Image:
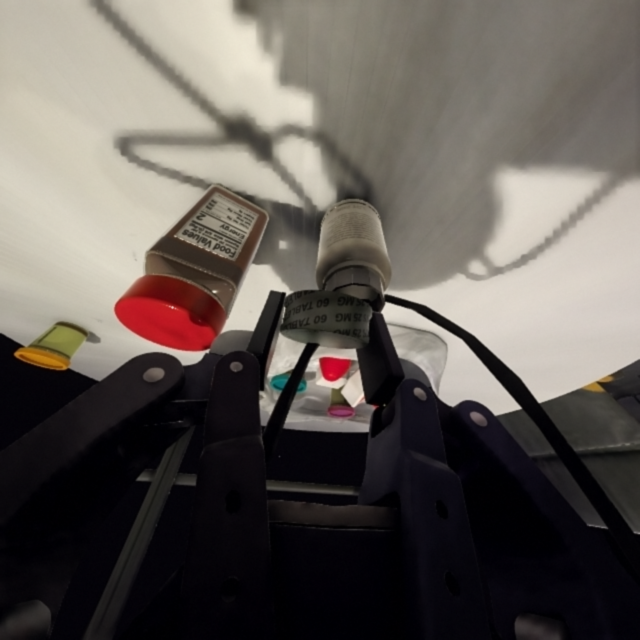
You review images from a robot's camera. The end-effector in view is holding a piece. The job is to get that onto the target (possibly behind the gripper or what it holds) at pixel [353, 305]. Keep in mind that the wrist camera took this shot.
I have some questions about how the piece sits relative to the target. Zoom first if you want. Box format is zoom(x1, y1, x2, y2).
zoom(240, 200, 430, 390)
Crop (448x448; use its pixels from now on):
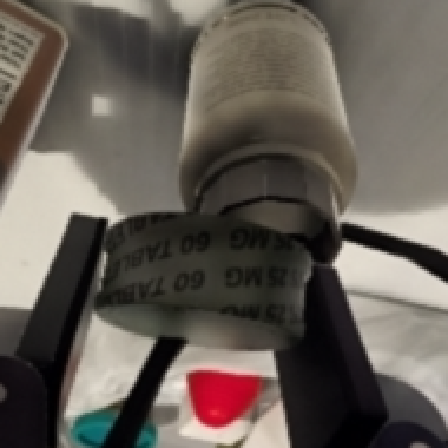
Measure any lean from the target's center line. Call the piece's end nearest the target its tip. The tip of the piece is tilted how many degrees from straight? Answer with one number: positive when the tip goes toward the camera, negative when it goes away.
+21°
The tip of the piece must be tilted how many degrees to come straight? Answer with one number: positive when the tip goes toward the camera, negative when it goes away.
-21°
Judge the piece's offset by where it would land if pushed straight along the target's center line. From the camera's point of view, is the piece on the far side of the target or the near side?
The near side
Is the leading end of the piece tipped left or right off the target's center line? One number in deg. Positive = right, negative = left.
7
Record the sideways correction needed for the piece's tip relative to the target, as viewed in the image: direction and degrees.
Left, 7°
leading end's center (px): [207, 255]
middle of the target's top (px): [268, 249]
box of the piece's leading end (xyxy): [105, 211, 311, 286]
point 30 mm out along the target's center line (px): [274, 362]
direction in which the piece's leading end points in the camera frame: [0.14, -0.95, 0.27]
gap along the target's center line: 15.6 mm
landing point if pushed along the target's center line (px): [210, 200]
